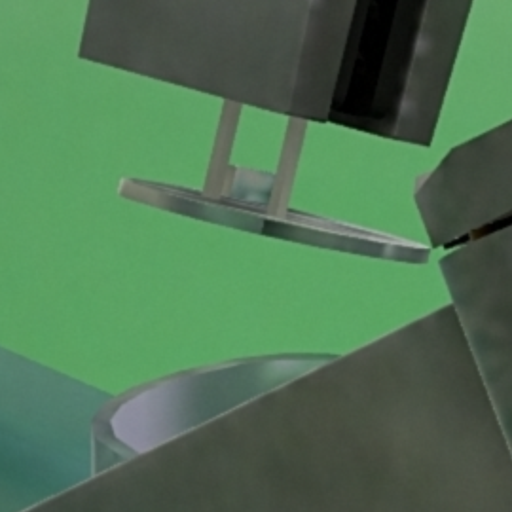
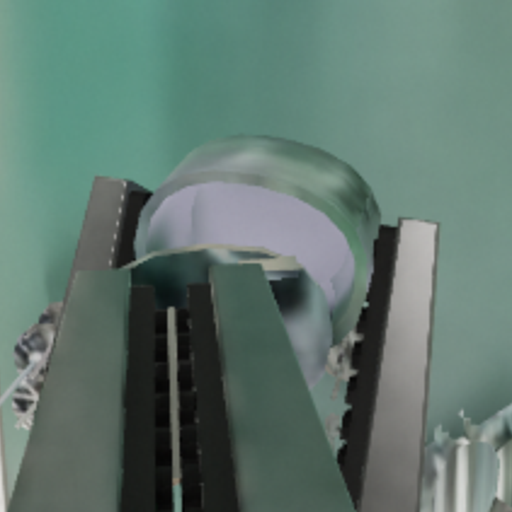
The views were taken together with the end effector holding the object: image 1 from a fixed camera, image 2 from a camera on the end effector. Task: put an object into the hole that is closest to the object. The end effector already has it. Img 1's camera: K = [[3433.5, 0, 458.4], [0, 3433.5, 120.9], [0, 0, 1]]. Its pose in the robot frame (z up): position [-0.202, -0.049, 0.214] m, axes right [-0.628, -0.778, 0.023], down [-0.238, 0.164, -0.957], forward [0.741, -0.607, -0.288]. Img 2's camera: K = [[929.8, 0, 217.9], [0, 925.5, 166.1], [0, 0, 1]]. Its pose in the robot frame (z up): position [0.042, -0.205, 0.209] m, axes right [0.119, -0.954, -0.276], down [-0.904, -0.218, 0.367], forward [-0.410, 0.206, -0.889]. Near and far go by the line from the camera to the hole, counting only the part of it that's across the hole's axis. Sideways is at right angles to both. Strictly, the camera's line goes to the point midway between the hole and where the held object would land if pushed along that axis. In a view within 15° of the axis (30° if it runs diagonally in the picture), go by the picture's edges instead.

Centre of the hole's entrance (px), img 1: [273, 416]
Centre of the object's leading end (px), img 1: [273, 228]
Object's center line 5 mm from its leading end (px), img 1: [289, 161]
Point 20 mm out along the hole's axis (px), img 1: [275, 158]
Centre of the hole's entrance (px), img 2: [246, 268]
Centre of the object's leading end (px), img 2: [209, 335]
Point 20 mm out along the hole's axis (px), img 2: [193, 367]
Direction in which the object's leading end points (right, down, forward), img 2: [-0.07, -0.35, 0.94]
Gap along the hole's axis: 14.6 mm
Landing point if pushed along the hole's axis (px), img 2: [246, 267]
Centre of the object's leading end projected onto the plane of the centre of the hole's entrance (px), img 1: [272, 415]
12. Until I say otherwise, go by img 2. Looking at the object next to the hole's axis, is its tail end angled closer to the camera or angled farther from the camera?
Closer
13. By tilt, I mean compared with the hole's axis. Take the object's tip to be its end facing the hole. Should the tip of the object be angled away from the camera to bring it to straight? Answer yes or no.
no
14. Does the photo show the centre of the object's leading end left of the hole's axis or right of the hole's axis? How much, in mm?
Left, 0.1 mm
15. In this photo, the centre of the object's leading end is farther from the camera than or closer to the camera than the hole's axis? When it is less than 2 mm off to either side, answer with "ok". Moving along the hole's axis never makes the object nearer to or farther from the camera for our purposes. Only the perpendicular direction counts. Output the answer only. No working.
ok
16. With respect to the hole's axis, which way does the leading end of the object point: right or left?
Left
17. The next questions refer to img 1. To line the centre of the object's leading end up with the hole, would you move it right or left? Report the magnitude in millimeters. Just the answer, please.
Right, 0.1 mm
